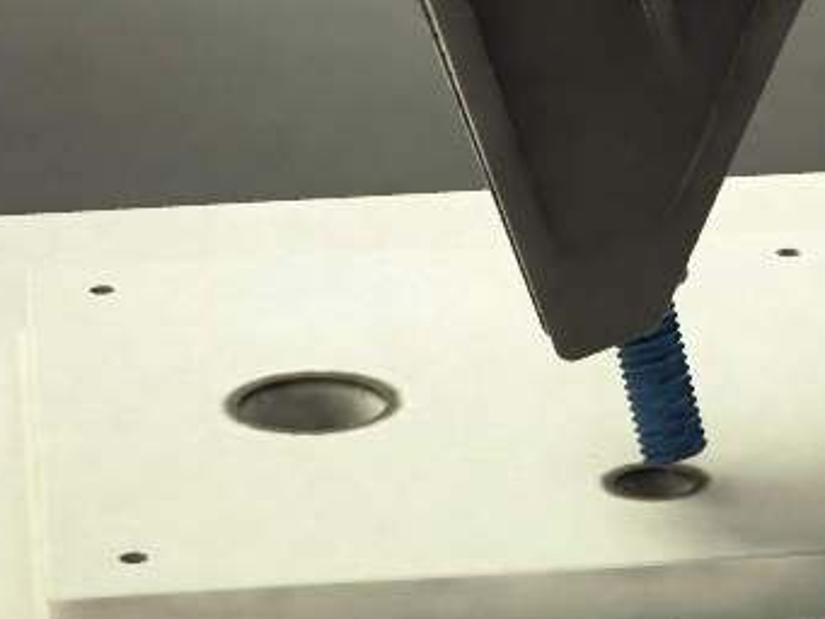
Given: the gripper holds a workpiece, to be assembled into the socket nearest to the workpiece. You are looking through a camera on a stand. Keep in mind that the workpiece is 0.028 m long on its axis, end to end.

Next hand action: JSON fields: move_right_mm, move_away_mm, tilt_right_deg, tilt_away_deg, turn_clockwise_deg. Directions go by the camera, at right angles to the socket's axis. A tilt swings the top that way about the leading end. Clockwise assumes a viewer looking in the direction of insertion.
{"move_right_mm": -2.5, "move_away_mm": 0.2, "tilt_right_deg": 12, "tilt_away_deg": -9, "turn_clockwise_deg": 0}
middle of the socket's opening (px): (654, 481)
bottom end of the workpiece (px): (675, 455)
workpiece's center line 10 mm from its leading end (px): (656, 373)
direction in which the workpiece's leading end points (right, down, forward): [0.22, 0.95, 0.20]
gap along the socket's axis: 3.4 mm
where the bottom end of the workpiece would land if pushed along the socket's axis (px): (675, 482)
